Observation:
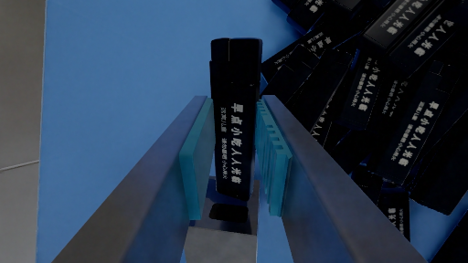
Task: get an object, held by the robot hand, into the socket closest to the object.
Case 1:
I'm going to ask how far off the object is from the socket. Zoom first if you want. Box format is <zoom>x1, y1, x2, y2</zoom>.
<zoom>130, 30, 360, 260</zoom>
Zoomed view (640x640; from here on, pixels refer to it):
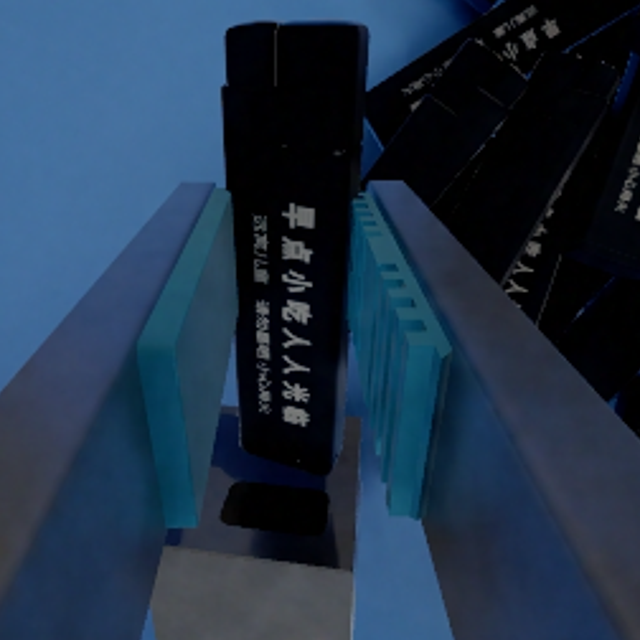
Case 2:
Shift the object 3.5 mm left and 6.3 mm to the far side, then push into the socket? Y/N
No. That move goes the wrong way. Swing the object's back end 6 deg to the far side, pivoting on its leading end. Twist it 13 deg counterclockwise, as seen from its back end. Move the object 3.5 mm left and 6.3 mm to the near side. Then push it straight in.
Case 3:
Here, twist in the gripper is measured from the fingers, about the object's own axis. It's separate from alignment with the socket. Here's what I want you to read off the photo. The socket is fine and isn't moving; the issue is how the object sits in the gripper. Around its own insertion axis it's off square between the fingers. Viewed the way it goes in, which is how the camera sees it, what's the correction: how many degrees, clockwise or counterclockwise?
23 degrees counterclockwise
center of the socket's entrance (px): x=275, y=506
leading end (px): x=291, y=447
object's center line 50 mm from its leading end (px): x=292, y=217
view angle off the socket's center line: 45 deg
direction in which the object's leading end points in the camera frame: [0.00, 0.90, 0.44]
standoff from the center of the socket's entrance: 9.3 mm
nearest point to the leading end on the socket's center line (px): x=274, y=469
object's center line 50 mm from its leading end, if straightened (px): x=287, y=209
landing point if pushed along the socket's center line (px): x=291, y=483
